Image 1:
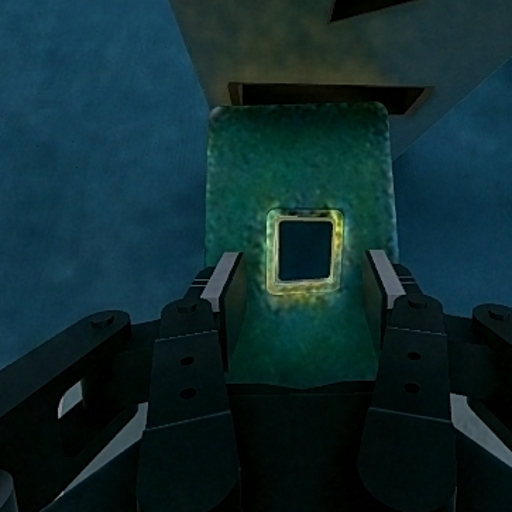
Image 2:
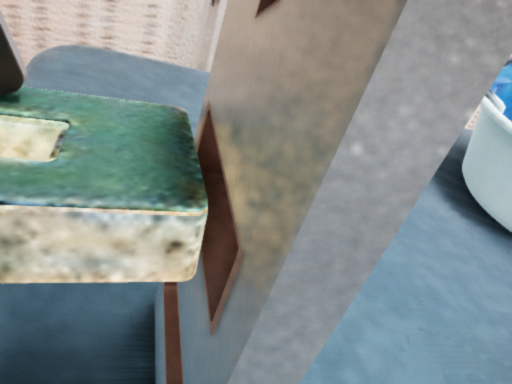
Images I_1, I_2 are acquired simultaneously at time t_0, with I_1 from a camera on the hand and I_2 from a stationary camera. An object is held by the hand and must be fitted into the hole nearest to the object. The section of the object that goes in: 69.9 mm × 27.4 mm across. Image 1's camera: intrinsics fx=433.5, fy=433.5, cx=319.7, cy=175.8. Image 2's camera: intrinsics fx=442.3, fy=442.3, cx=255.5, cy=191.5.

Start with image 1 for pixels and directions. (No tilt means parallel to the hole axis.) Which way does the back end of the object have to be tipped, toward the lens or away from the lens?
Toward the lens

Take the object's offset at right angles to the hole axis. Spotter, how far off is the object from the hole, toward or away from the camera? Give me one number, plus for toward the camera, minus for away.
-1 mm

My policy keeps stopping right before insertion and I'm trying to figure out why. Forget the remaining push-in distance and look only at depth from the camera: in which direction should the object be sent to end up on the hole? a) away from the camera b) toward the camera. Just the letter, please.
b

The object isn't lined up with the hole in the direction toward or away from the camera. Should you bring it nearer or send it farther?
Nearer

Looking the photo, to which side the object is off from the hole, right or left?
Left
